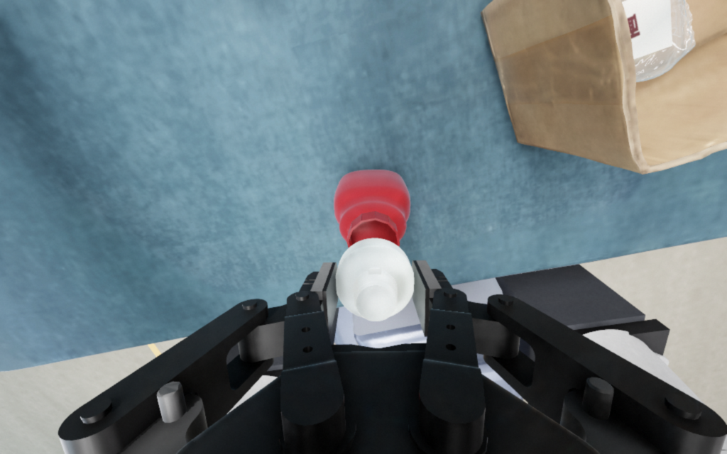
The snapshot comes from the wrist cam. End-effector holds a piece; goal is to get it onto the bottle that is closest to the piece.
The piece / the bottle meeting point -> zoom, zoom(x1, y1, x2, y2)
zoom(290, 180, 470, 360)
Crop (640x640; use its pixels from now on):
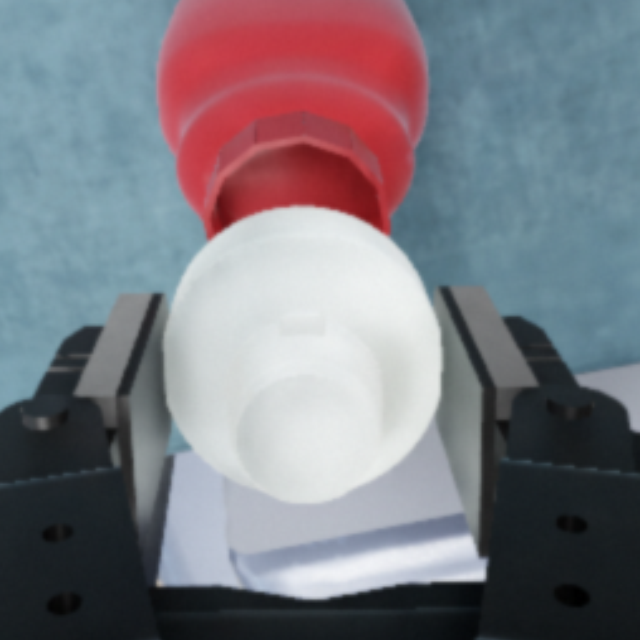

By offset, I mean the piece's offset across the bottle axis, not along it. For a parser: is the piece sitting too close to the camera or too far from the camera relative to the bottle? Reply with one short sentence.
It is too far from the camera.

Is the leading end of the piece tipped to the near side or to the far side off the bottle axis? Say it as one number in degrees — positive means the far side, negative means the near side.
10

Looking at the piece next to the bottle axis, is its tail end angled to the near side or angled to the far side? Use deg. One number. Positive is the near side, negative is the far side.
10
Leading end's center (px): [300, 331]
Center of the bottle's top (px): [297, 223]
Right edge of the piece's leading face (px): [431, 327]
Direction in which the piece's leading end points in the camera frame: [0.02, -0.23, 0.97]
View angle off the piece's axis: 22 degrees
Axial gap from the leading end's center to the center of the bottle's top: 34.2 mm
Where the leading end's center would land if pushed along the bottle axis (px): [297, 233]
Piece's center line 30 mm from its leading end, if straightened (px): [304, 454]
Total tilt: 10 degrees
